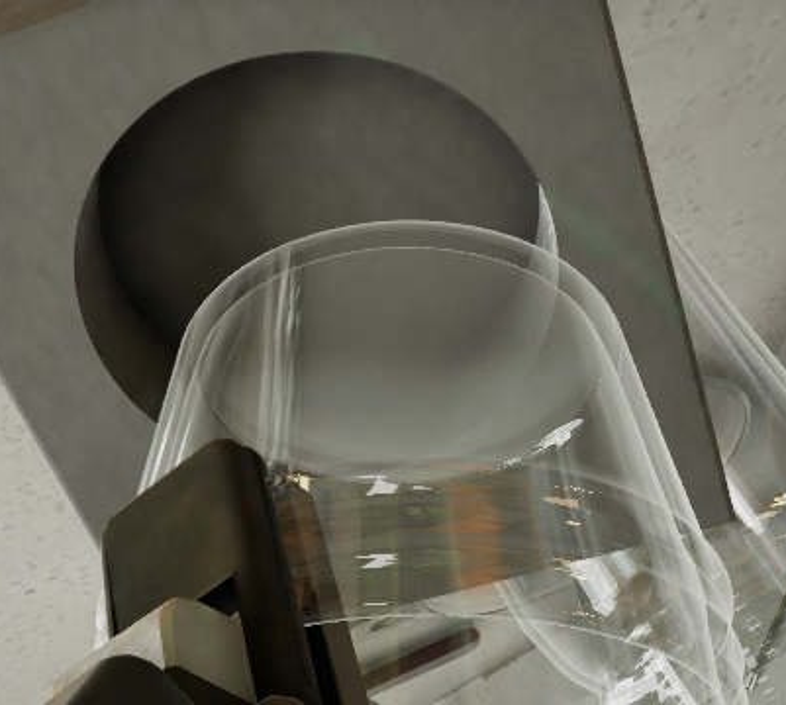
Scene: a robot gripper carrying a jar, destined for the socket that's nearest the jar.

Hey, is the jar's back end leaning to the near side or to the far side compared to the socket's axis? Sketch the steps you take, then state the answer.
Leading end at [397, 358]
50 mm back along its center line: [411, 656]
If it were straight, that would be at [410, 572]
The difference has a component of 100.9 px to the far side
At about 5.78 px/mm, that's 100.9 / 5.78 = 17.5 mm
Its back end leans asin(17.5 / 50) = 20° that way, so its leading end points to the near side
Answer: Far side

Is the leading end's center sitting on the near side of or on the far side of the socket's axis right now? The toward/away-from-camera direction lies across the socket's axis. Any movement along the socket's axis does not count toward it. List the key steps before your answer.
Leading end at [397, 358], socket at [315, 285]
Gap along the axis ≈ 14.7 mm
Pushed straight in, it lands at [394, 311]
Its miss has a component of 27.5 px to the far side
Scale that way ≈ 5.27 px/mm
Offset = 27.5 / 5.27 = 5.2 mm
Answer: Far side

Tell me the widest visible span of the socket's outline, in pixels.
485

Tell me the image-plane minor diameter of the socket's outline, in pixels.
424

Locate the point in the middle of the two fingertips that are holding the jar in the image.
[204, 507]

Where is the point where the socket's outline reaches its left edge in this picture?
[75, 287]

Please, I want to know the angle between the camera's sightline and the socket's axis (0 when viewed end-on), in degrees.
29

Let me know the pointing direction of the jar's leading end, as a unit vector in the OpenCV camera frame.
[0.00, -0.79, 0.61]
